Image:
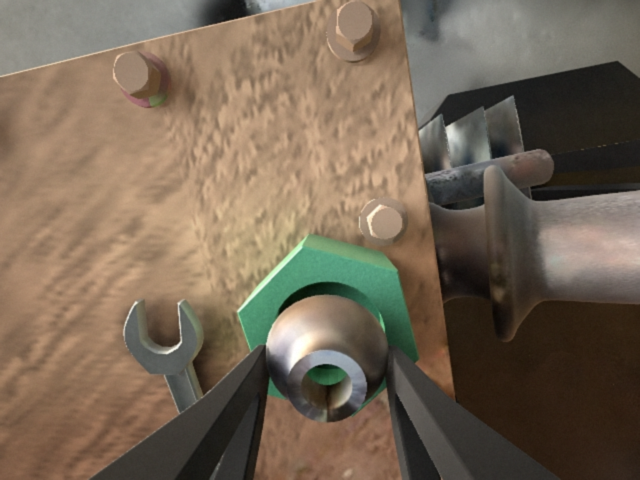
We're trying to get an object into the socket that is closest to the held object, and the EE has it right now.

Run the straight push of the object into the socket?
Yes. It's lined up and straight, so guide it straight in.

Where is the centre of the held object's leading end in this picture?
(326, 349)

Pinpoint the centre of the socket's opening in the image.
(328, 335)

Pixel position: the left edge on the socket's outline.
(272, 333)

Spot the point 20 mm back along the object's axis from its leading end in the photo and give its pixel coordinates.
(326, 386)

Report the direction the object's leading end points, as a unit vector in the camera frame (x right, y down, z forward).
[0.03, -0.17, 0.98]

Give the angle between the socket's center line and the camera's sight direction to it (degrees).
27°

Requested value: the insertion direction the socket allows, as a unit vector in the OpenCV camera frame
[0.04, -0.16, 0.99]

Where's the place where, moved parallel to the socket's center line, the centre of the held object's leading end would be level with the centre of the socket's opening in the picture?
(327, 334)

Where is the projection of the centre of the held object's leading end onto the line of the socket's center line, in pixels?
(327, 350)
